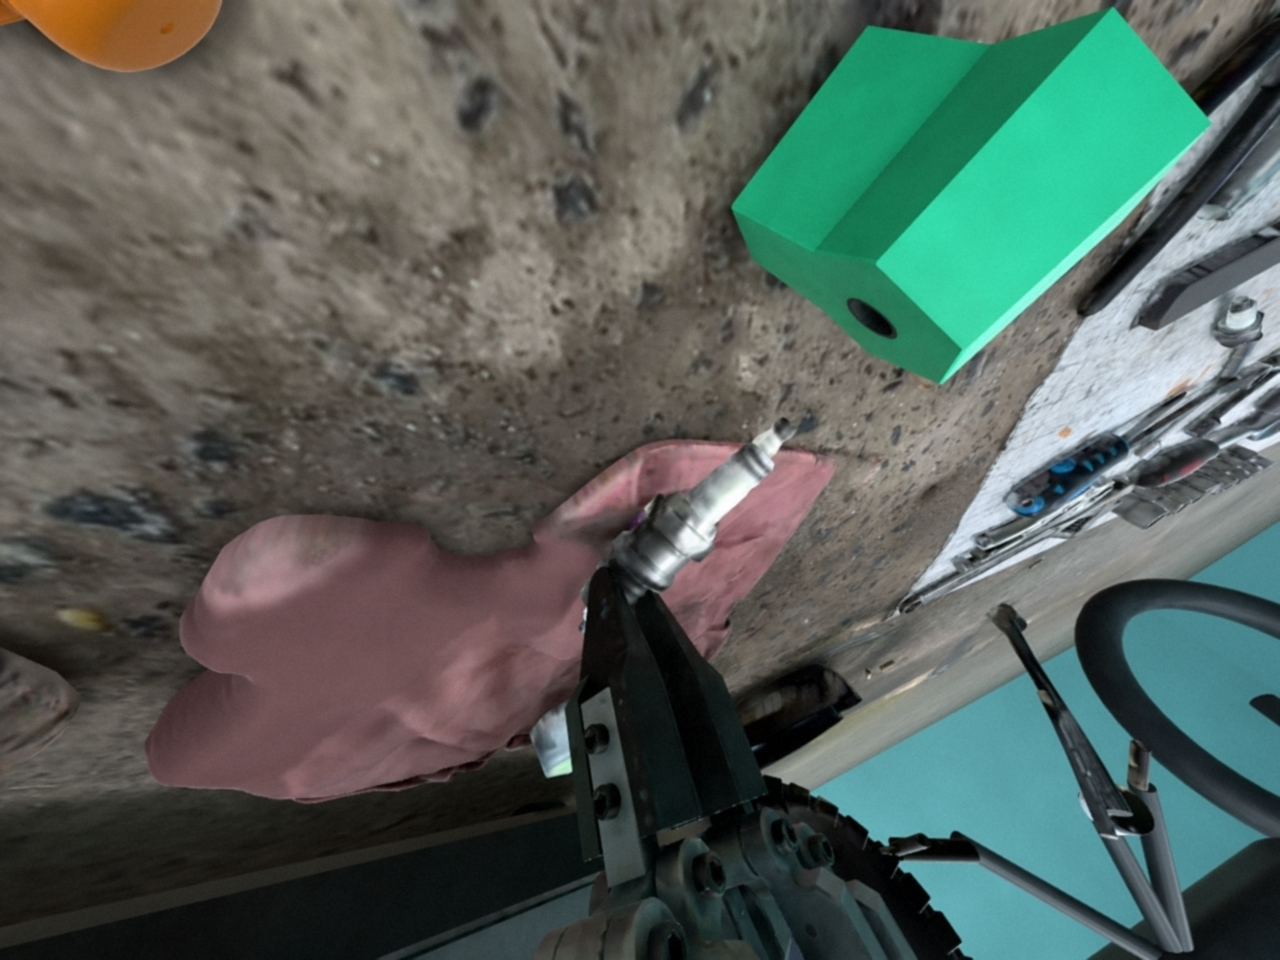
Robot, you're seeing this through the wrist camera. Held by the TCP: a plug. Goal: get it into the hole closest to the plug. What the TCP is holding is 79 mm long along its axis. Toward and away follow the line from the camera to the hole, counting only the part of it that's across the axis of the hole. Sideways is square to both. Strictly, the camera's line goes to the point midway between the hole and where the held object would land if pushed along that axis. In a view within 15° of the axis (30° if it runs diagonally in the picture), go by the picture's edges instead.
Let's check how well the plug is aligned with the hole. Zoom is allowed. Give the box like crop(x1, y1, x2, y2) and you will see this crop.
crop(610, 190, 1000, 580)
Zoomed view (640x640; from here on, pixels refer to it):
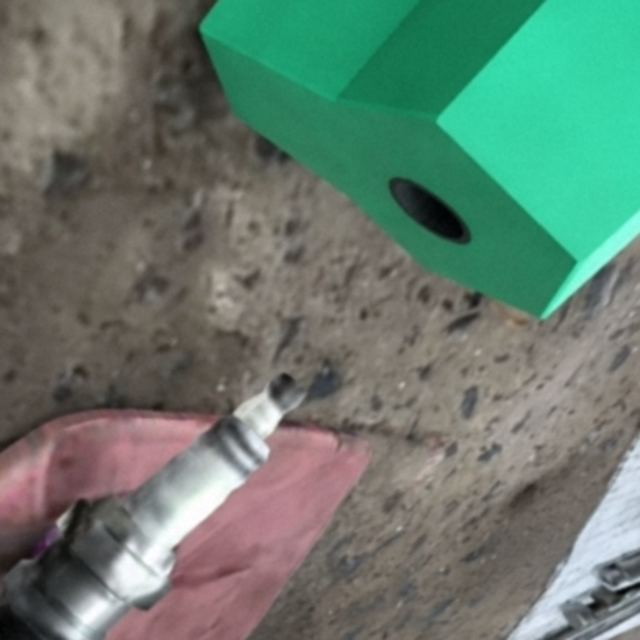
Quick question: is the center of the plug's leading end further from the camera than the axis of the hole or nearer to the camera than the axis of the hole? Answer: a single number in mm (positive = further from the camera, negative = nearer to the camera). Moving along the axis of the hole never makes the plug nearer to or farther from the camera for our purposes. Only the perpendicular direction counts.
-6
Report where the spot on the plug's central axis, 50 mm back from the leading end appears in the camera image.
(85, 589)
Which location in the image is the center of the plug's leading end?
(293, 383)
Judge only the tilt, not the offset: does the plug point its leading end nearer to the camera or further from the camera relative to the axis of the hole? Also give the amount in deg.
Further, 11°
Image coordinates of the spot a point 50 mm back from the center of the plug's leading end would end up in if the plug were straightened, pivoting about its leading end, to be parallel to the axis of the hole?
(97, 580)
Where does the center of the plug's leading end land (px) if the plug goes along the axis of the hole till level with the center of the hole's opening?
(459, 216)
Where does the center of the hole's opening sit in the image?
(428, 211)
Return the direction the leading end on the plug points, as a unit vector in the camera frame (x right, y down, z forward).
[0.69, -0.71, -0.12]
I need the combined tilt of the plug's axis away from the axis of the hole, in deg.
11°
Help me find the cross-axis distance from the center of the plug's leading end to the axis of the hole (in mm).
7 mm
